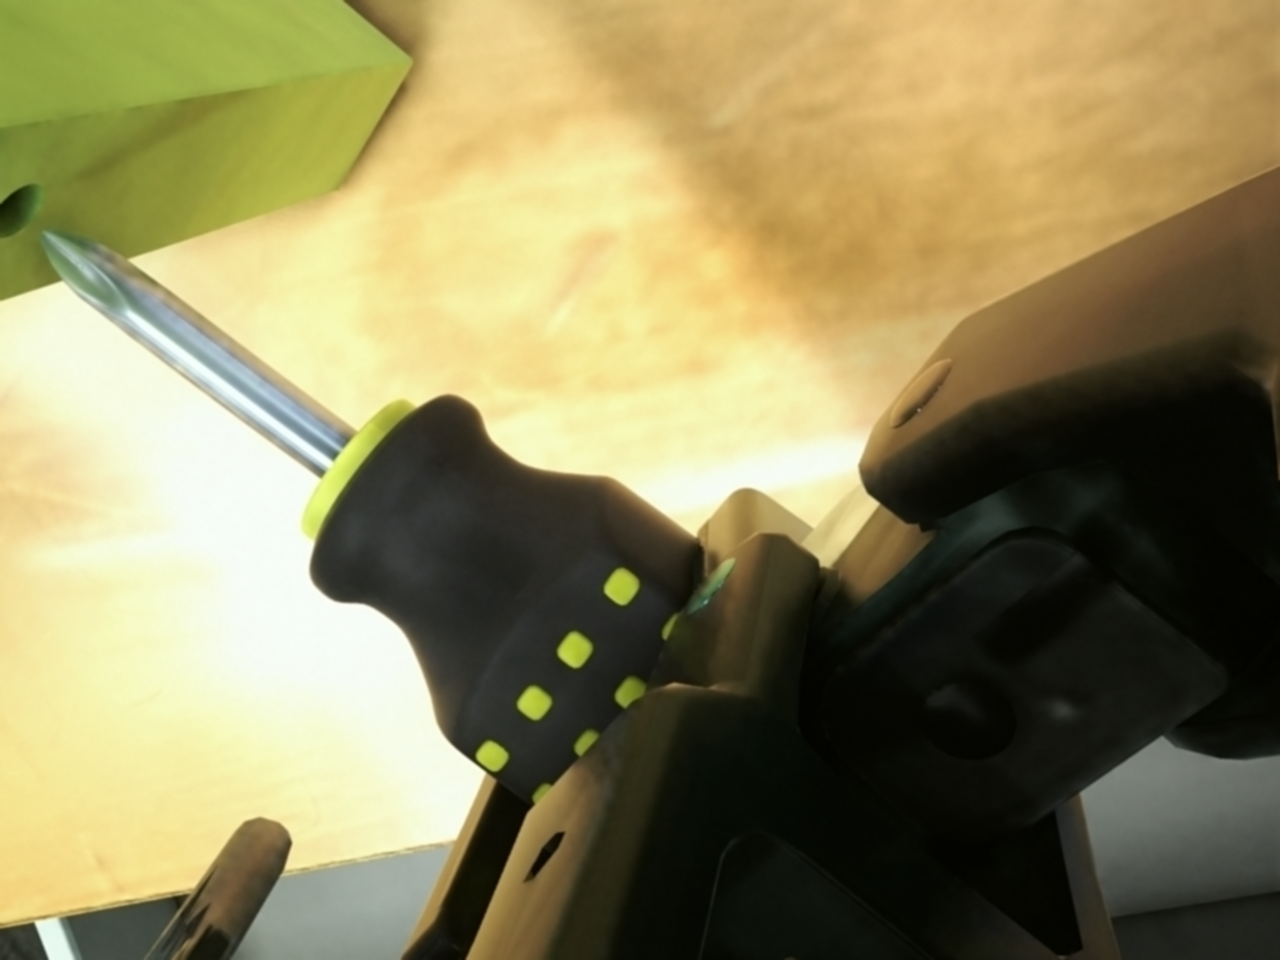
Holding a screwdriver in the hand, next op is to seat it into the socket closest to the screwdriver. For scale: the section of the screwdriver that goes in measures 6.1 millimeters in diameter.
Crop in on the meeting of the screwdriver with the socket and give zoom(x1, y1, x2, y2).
zoom(0, 150, 300, 450)
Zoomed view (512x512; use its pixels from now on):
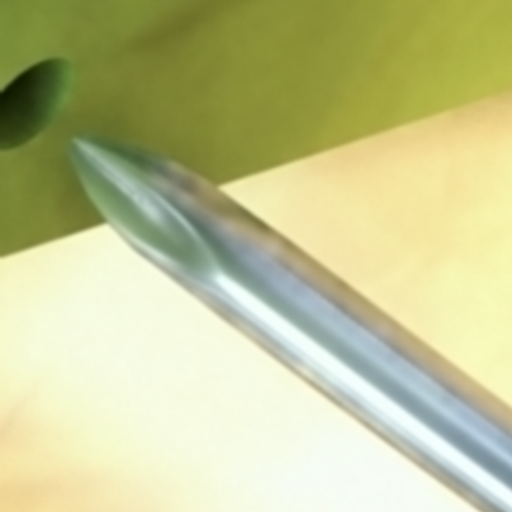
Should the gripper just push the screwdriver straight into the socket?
No. Swing the screwdriver's back end 2° toward the bottom of the picture and 3° further from the camera, pivoting on its leading end. Then push it straight in.
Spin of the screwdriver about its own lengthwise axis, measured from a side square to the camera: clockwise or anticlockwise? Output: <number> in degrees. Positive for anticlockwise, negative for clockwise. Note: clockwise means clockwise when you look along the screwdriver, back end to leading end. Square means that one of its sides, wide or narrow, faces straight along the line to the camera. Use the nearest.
26
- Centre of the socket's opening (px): (29,104)
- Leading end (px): (76,143)
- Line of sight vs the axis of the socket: 64°
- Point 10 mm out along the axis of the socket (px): (163,214)
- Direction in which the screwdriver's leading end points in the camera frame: [-0.80, -0.60, 0.01]
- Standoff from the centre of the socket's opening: 3.4 mm
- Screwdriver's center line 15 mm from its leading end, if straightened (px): (276,306)
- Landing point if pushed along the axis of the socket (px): (31,106)
